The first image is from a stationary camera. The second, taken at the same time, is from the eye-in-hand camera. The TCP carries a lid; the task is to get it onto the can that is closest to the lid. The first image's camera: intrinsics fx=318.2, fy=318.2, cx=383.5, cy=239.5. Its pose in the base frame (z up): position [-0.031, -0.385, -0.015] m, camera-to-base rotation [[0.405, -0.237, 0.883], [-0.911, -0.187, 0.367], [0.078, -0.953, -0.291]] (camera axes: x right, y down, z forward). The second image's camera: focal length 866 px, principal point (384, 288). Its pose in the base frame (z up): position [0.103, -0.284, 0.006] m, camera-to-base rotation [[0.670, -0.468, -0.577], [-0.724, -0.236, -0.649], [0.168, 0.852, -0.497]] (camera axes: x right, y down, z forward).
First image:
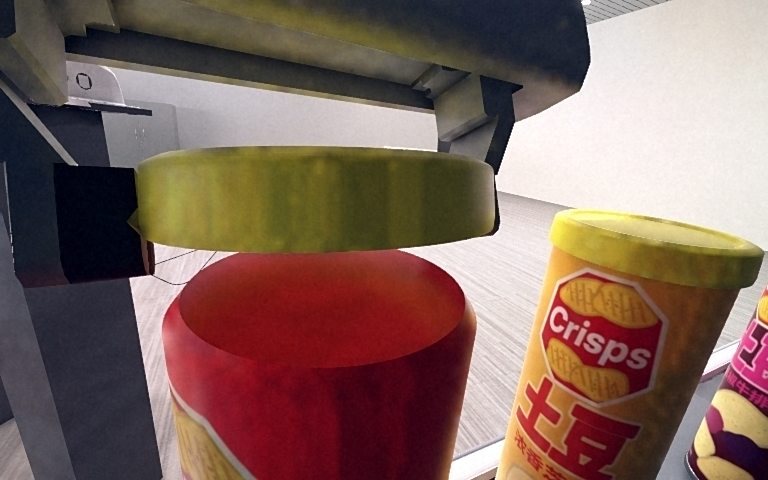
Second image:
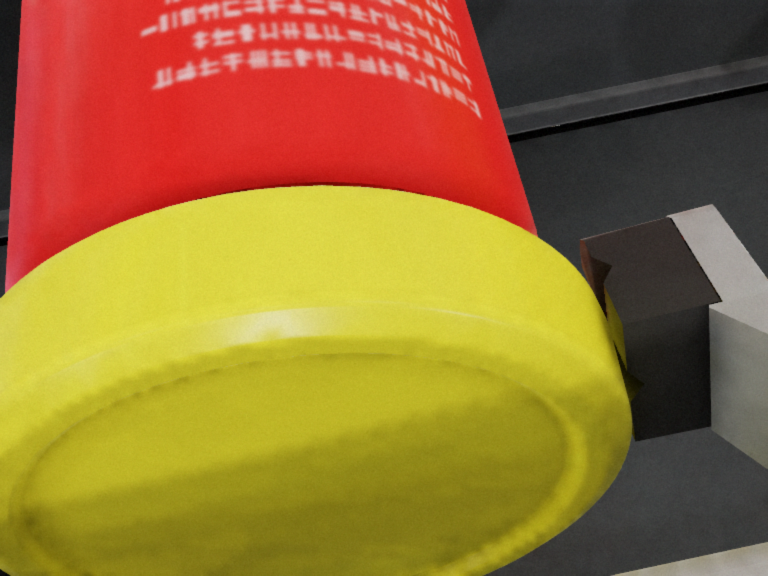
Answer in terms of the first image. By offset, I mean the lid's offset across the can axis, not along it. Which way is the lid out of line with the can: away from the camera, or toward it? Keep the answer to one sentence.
It is out of line away from the camera.
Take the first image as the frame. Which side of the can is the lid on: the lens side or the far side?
the far side
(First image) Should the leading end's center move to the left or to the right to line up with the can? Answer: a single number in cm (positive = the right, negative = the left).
0.05
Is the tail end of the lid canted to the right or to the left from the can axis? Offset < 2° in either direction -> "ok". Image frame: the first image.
left
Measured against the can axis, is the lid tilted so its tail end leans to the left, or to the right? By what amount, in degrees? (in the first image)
left, 3°
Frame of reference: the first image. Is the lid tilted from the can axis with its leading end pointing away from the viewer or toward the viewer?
toward
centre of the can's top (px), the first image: (332, 279)
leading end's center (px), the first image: (332, 222)
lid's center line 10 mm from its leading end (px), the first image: (331, 179)
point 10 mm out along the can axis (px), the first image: (334, 238)
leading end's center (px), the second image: (300, 408)
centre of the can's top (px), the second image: (288, 330)
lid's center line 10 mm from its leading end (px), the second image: (307, 486)
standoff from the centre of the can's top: 1.27 cm
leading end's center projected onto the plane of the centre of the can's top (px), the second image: (287, 314)
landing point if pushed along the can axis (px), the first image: (330, 272)
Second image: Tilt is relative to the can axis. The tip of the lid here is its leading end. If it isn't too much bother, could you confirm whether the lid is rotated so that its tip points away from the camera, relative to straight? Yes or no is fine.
Yes
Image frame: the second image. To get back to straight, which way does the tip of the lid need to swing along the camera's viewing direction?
Toward the camera
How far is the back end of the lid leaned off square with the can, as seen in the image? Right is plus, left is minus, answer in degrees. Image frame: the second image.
-2°
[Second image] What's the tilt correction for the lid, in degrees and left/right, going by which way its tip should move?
2° left
